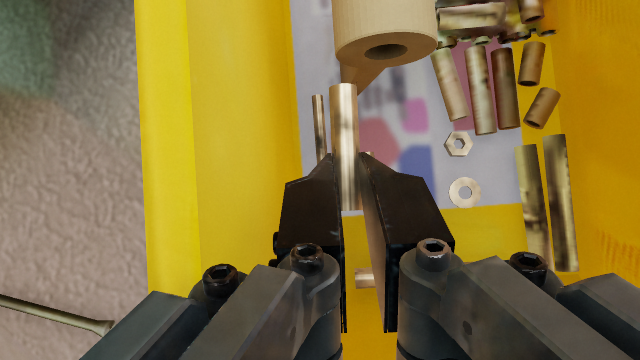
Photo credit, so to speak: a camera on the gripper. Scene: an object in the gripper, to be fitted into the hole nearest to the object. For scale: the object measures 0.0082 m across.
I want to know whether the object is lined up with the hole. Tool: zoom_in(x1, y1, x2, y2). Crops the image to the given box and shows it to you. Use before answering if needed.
zoom_in(180, 0, 420, 240)
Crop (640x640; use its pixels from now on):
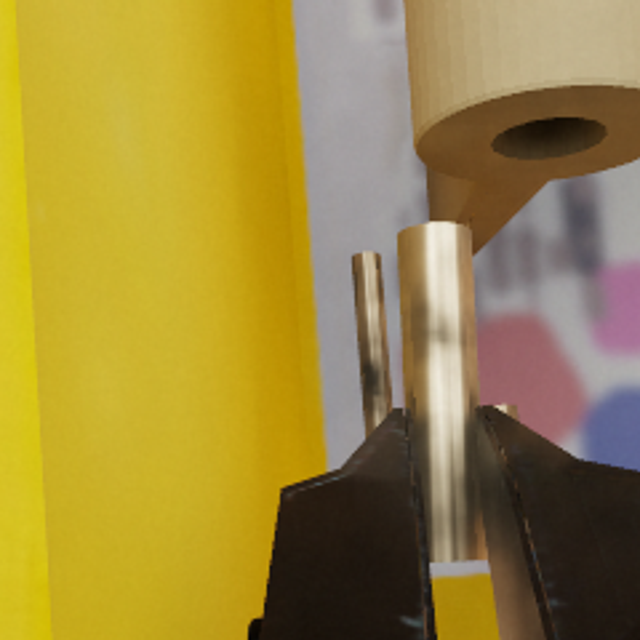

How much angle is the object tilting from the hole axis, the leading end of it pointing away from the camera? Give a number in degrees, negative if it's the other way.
0

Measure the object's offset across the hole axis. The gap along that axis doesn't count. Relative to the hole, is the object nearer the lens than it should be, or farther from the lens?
Nearer

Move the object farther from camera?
Yes

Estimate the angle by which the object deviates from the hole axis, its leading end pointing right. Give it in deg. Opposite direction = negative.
1

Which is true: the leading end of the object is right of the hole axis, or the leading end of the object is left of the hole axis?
left
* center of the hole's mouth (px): [548, 139]

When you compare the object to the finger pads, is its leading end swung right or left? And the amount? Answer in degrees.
0°
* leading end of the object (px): [433, 233]
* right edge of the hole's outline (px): [607, 133]
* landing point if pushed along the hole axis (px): [427, 145]
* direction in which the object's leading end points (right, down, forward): [-0.04, -1.00, 0.08]
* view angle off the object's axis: 74°
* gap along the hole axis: 10 mm
